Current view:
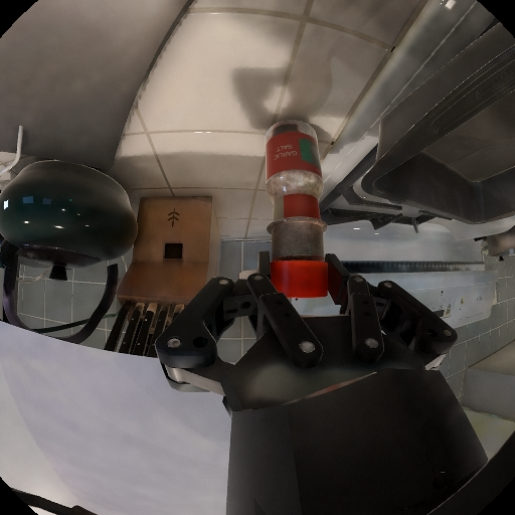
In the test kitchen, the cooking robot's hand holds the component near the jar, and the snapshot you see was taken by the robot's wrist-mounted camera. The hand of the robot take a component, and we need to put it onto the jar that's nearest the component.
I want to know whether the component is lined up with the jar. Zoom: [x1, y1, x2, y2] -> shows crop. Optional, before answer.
[250, 230, 360, 340]
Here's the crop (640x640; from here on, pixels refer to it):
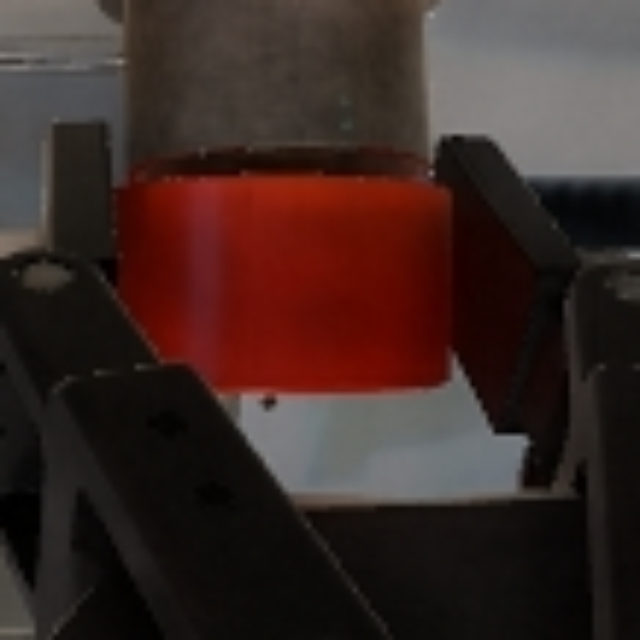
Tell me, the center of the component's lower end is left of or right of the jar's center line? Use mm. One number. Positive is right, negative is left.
0
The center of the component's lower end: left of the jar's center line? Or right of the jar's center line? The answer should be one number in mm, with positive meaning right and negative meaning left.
0
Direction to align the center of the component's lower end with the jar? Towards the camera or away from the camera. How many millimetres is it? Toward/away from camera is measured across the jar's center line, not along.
Unclear from this view: somewhere between 4 mm towards and 13 mm away. I'd look again from closer, or from another side.
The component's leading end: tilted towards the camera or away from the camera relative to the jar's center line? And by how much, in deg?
4° towards
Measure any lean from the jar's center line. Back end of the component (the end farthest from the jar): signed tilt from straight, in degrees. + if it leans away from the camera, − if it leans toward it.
4°
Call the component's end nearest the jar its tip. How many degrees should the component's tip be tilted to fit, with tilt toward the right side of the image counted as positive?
-2°
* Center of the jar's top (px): (280, 174)
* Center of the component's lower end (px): (277, 192)
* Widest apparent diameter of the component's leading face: 347 px
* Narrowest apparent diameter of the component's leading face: 33 px
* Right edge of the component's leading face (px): (449, 192)
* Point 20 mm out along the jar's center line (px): (284, 339)
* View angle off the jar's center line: 80°
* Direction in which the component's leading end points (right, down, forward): [0.02, -0.99, 0.12]
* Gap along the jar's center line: 2 mm
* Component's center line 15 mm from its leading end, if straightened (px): (280, 315)
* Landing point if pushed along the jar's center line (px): (276, 177)
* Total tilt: 4°
